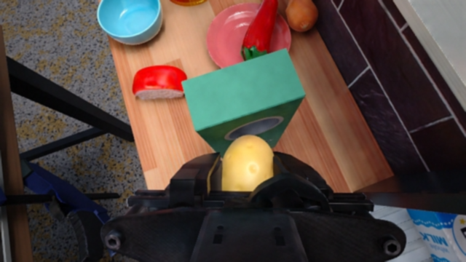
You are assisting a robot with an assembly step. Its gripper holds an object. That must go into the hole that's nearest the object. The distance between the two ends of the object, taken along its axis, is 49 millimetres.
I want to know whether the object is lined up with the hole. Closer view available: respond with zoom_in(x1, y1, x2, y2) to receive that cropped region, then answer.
zoom_in(190, 100, 300, 210)
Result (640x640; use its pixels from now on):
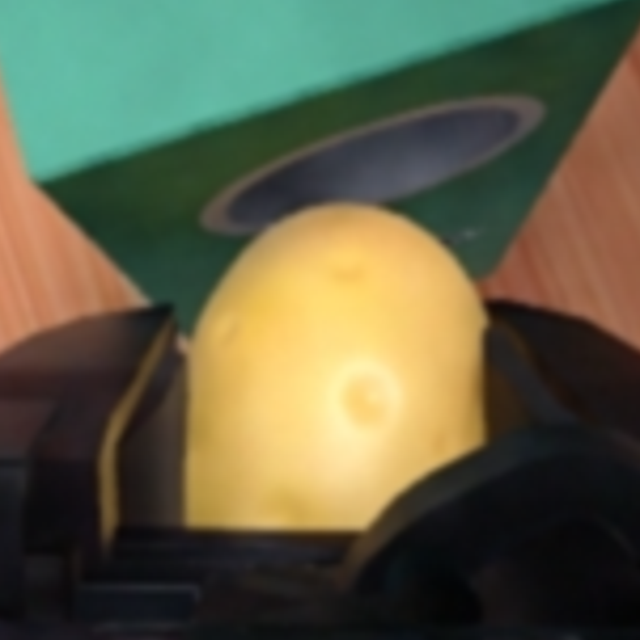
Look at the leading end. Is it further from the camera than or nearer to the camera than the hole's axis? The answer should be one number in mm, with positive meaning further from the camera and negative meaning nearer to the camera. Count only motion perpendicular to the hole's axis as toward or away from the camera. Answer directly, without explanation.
+0.3
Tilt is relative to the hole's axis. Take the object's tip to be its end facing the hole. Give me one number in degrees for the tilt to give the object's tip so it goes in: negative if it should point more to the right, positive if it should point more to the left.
+22°
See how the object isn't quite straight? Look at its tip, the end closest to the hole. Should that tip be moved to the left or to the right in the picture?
Left
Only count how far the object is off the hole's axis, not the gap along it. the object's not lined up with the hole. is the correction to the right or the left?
to the right
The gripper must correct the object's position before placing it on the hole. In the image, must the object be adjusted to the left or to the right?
To the right
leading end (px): [352, 206]
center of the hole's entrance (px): [373, 169]
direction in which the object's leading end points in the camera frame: [0.08, -0.97, 0.24]
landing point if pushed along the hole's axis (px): [343, 180]
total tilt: 22°
